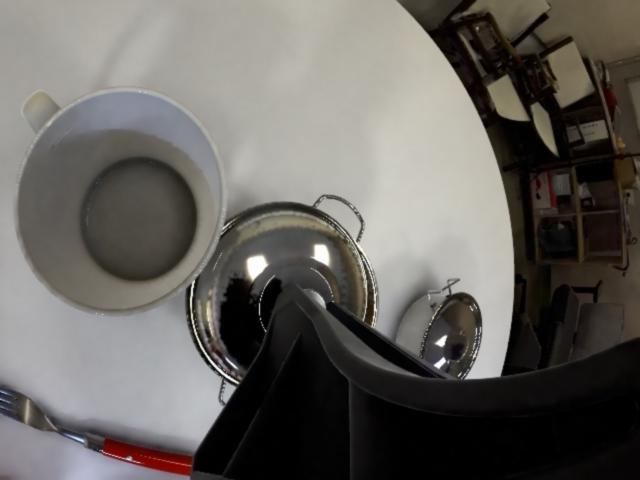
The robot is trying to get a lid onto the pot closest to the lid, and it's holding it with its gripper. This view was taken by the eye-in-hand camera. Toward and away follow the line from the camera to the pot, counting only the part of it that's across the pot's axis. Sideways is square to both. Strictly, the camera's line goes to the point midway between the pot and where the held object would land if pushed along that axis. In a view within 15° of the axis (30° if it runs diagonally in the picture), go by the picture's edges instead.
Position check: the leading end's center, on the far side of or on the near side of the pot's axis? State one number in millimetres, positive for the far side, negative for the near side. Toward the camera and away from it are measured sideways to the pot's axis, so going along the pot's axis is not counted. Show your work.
Leading end at [287, 302], pot at [304, 313]
Gap along the axis ≈ 2.8 mm
Pushed straight on, it lands at [285, 301]
Its miss has a component of 21.9 px to the near side
Scale that way ≈ 1.83 px/mm
Offset = 21.9 / 1.83 = 12.0 mm
So: -12.0
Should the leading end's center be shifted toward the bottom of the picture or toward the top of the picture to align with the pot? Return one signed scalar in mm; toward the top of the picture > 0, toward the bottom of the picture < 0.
-1.6
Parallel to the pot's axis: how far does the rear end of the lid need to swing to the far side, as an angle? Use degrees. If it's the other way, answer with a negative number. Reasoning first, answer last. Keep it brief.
Leading end at [287, 302]
10 mm back along its center line: [296, 306]
If it were straight, that would be at [296, 306]
The difference has a component of 0.1 px to the near side
At about 2.01 px/mm, that's 0.1 / 2.01 = 0.0 mm
Its rear end leans asin(0.0 / 10) = 0° that way
So: 0
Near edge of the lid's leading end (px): [195, 258]
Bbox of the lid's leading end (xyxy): [185, 201, 368, 394]
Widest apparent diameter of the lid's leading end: 195 px
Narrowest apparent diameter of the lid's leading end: 180 px
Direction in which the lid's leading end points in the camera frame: [-0.48, 0.02, 0.88]
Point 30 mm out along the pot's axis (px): [336, 327]
